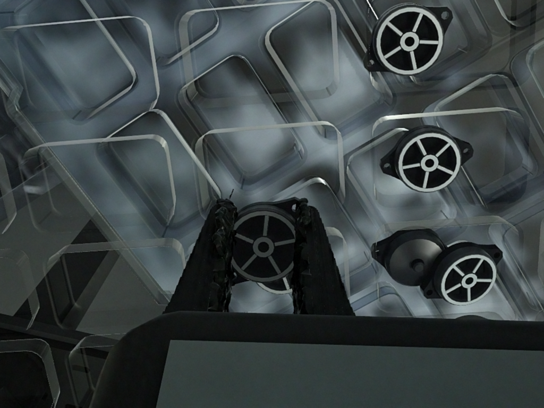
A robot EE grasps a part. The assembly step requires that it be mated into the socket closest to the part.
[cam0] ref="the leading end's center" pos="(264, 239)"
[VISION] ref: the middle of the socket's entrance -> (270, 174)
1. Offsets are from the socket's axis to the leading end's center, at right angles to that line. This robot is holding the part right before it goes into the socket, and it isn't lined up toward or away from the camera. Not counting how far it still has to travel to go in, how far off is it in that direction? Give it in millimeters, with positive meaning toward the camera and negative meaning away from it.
-8 mm
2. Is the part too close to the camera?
No.
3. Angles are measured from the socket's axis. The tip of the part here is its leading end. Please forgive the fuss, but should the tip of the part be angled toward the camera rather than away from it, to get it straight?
Yes
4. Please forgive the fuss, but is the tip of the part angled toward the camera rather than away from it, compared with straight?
No
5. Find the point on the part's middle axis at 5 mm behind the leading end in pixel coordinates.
(263, 245)
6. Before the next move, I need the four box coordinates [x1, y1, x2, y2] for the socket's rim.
[190, 122, 347, 223]
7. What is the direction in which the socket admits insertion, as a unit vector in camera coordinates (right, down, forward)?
[0.03, -0.35, 0.94]
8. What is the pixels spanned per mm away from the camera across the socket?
3.4
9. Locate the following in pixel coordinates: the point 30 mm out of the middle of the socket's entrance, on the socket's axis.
(266, 213)
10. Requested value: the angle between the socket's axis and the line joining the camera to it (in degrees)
18.0
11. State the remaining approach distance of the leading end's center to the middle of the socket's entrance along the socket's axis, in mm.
28 mm
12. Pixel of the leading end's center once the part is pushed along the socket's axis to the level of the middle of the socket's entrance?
(268, 199)
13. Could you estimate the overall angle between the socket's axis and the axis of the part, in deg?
7.9
